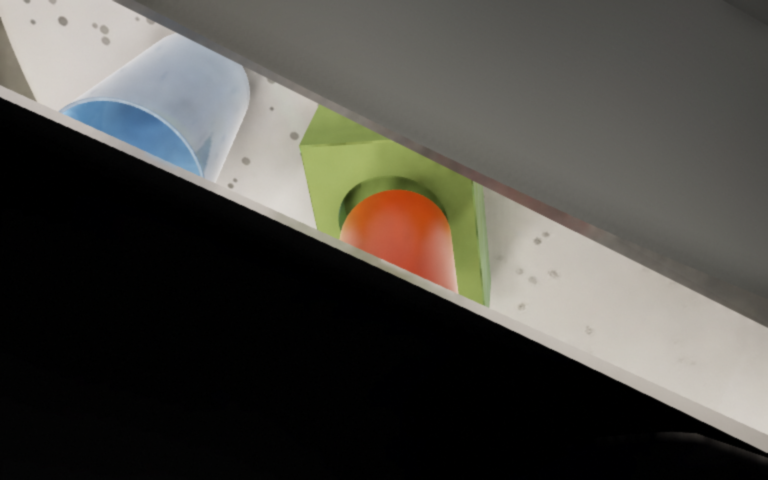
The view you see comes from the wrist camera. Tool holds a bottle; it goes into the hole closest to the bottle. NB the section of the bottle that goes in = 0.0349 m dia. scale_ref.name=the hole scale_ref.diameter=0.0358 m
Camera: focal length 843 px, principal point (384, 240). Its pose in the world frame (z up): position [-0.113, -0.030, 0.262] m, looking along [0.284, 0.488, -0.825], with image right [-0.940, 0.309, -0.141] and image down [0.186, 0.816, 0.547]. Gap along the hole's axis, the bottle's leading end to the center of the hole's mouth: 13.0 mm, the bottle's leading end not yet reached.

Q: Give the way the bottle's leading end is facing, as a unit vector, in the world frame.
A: [0.23, 0.10, -0.97]
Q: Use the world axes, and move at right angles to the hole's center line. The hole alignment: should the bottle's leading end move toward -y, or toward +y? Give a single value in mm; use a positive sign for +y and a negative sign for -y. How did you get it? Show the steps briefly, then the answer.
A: Move to the right ≈ -2.0 mm, along [-0.87, 0.49, 0.00]
Move further from the camera ≈ 3.0 mm, along [0.49, 0.87, 0.00]
y: -2.0 × 0.49 + 3.0 × 0.87 = 1.6 mm
=> +1.6
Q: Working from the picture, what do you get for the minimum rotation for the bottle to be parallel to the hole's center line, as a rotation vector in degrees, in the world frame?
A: [-6, 13, 0]
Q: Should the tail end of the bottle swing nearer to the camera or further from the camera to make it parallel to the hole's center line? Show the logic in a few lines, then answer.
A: Leading end at (395, 239)
10 mm back along its center line: (397, 253)
If it were straight, that would be at (391, 257)
The difference has a component of 5.6 px nearer to the camera
At about 2.74 px/mm, that's 5.6 / 2.74 = 2.0 mm
Its tail end leans asin(2.0 / 10) = 12° that way, so its leading end points further from the camera
=> further
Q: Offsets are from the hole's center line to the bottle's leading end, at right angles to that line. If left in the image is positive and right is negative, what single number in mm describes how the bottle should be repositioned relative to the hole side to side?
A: +2.0 mm
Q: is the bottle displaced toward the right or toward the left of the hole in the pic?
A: toward the right
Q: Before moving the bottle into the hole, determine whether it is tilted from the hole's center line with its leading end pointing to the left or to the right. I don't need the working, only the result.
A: left
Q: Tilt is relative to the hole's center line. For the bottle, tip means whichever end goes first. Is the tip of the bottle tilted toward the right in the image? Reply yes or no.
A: no
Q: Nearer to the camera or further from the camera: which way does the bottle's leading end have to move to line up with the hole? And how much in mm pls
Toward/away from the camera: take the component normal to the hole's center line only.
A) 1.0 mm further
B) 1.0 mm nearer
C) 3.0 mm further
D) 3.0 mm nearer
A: C
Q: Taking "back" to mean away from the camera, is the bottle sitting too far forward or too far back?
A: too far forward
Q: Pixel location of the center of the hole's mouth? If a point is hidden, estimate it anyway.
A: (392, 223)
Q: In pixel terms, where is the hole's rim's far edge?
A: (382, 266)
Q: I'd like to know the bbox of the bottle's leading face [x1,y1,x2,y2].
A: [340, 187, 450, 288]
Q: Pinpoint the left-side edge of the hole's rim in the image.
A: (339, 210)
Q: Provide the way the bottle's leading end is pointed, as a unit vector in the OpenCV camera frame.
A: [-0.04, -0.40, 0.91]
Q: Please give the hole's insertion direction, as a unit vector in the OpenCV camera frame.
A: [0.14, -0.55, 0.83]
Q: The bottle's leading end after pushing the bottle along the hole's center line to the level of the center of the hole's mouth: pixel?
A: (400, 217)
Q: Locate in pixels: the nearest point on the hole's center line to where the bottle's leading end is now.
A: (387, 245)
